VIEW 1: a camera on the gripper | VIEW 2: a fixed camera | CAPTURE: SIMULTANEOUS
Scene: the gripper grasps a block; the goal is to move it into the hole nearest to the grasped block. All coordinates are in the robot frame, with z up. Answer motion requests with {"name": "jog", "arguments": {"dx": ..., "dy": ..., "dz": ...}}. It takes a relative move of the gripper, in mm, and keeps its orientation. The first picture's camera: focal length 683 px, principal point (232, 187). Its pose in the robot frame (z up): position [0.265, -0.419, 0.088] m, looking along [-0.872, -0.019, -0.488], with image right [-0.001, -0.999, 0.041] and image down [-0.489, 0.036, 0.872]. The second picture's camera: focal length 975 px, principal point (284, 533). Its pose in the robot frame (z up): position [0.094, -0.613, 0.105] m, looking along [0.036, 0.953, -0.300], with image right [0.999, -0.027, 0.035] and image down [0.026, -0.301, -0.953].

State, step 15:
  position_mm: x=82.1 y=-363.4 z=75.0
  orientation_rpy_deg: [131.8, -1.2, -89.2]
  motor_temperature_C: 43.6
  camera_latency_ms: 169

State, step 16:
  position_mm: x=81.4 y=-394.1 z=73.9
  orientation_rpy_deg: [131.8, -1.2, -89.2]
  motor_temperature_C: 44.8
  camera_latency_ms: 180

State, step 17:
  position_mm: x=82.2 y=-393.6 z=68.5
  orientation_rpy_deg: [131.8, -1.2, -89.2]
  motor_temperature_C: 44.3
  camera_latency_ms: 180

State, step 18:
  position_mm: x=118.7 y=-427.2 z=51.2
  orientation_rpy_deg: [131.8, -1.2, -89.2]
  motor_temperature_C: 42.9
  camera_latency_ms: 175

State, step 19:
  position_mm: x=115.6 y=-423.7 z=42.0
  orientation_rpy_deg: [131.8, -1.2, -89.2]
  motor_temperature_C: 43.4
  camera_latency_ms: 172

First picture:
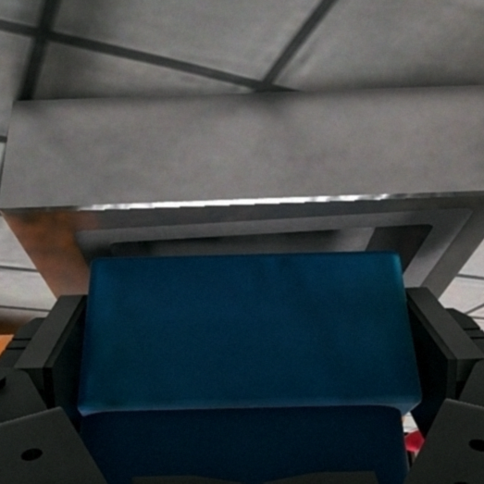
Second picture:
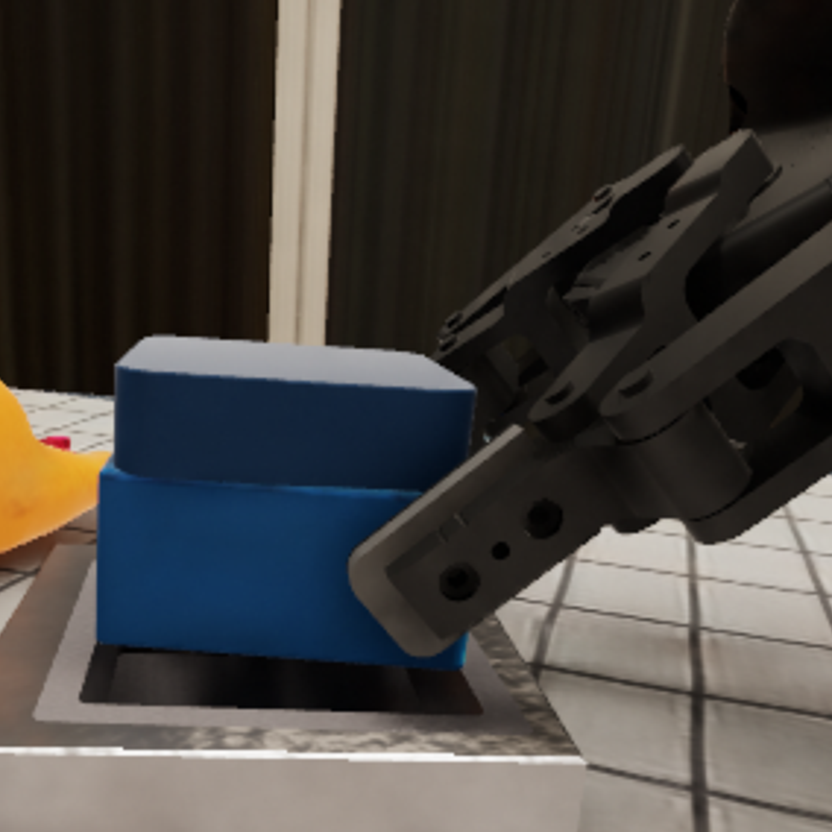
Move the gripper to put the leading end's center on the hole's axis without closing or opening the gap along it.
{"name": "jog", "arguments": {"dx": -0.6, "dy": -6.7, "dz": 0.0}}
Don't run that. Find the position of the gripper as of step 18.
x=118.7 y=-427.2 z=51.2
